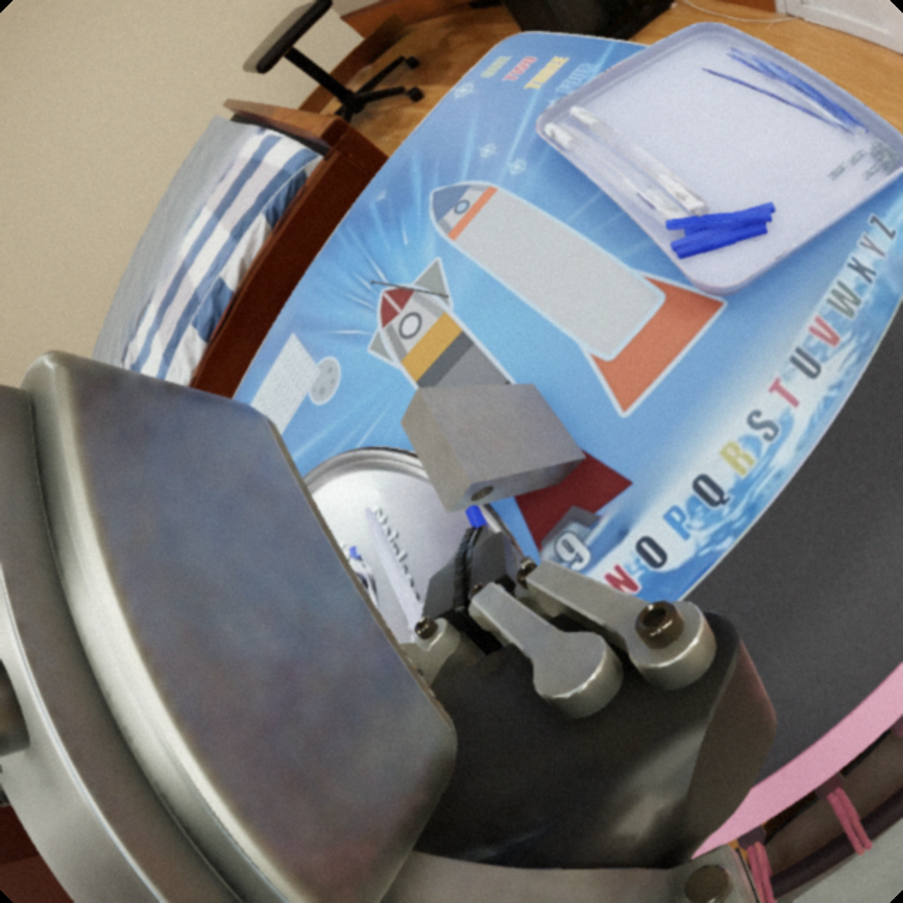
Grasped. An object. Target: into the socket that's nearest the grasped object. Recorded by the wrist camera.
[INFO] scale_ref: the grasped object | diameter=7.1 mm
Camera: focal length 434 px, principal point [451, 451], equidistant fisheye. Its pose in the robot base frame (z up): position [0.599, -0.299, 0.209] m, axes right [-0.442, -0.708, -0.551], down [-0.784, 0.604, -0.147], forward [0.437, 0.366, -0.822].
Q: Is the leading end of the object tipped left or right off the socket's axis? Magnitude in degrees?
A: right, 2.3 deg
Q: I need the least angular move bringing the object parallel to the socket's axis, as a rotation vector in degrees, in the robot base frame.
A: [0, -7, -1]
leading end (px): [470, 507]
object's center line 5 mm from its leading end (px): [476, 518]
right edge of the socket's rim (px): [494, 486]
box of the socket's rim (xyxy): [470, 485, 494, 501]
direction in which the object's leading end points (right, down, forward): [-0.38, -0.75, 0.53]
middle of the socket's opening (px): [482, 493]
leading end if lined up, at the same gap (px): [486, 501]
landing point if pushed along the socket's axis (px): [466, 500]
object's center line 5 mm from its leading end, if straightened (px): [476, 518]
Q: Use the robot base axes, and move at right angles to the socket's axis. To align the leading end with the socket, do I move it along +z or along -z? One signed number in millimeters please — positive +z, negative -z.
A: -4.9
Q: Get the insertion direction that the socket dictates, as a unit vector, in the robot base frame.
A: [1.00, 0.00, 0.00]
